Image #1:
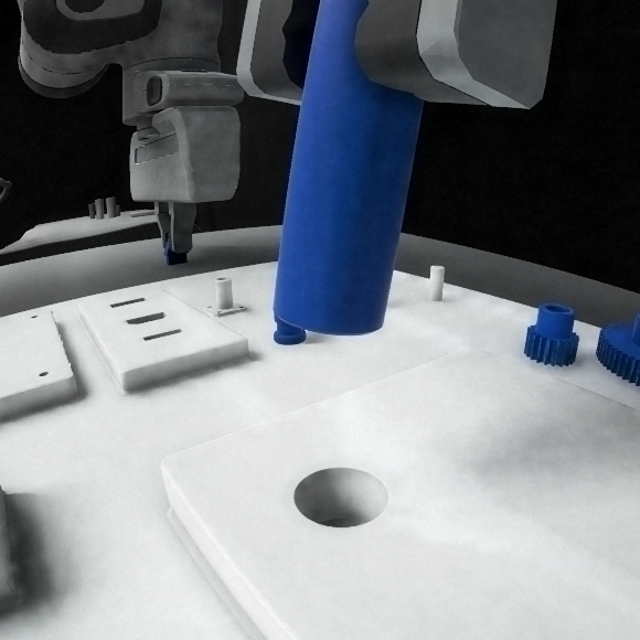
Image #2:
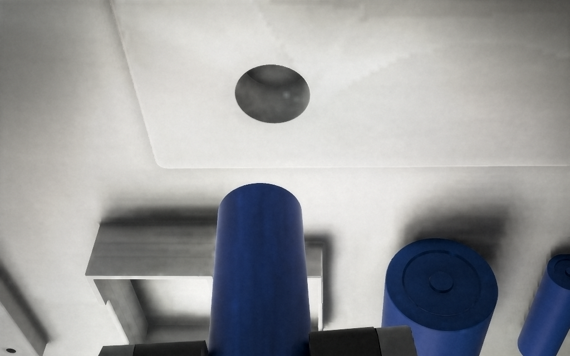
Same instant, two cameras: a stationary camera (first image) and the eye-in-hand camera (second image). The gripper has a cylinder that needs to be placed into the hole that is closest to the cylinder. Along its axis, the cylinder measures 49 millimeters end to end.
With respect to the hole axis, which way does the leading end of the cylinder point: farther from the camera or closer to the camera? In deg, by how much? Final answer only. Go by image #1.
1 degree closer
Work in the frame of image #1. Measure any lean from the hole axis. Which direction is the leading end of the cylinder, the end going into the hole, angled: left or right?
left
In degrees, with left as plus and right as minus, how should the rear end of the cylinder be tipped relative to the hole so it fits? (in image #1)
+8°
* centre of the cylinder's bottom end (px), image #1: (327, 317)
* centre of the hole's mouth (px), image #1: (341, 494)
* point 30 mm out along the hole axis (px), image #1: (341, 335)
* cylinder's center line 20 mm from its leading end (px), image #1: (349, 179)
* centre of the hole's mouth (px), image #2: (272, 95)
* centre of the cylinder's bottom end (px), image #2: (260, 213)
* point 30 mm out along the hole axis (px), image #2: (264, 195)
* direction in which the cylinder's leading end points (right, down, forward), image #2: [-0.03, -0.64, 0.77]
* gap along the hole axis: 32.9 mm
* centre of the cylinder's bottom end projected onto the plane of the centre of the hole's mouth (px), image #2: (269, 102)
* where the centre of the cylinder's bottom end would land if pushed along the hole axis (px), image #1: (330, 496)
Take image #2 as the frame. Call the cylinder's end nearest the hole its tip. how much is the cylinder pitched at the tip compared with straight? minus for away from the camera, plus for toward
-8°
